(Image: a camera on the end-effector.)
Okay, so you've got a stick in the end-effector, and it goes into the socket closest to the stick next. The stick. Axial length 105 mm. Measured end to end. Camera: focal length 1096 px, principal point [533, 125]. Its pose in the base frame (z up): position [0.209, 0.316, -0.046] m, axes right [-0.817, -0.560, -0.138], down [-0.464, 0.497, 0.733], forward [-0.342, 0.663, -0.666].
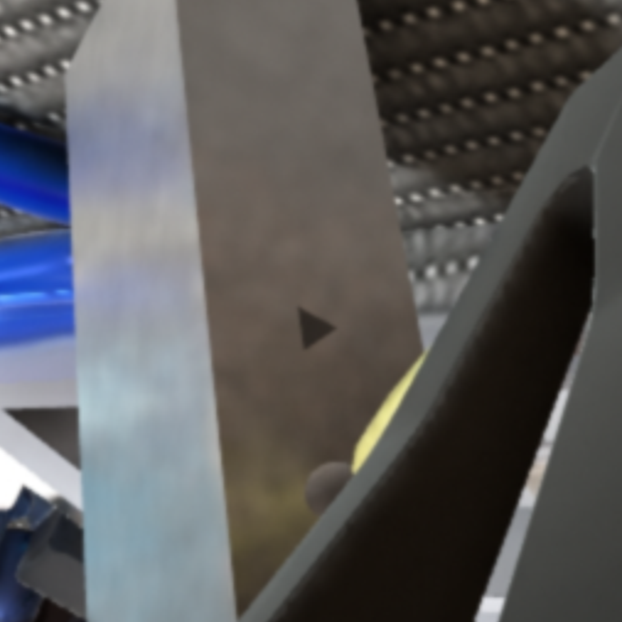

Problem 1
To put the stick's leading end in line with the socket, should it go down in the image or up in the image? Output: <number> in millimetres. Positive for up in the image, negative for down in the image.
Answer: -1
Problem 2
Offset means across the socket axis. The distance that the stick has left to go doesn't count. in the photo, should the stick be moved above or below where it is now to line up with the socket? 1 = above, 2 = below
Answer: 2
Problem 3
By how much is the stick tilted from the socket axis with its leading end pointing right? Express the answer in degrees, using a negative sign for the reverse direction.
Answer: -1.5
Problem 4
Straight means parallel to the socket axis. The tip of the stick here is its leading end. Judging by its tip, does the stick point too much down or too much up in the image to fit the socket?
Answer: down
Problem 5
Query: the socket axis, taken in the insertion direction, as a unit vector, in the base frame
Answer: [0.00, 1.00, 0.00]
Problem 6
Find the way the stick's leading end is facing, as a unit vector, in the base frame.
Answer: [-0.02, 0.96, 0.28]
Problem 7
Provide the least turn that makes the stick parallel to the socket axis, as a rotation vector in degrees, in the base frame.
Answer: [-16, 0, -1]
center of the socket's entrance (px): [336, 491]
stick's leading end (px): [358, 470]
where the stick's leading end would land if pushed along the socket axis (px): [336, 483]
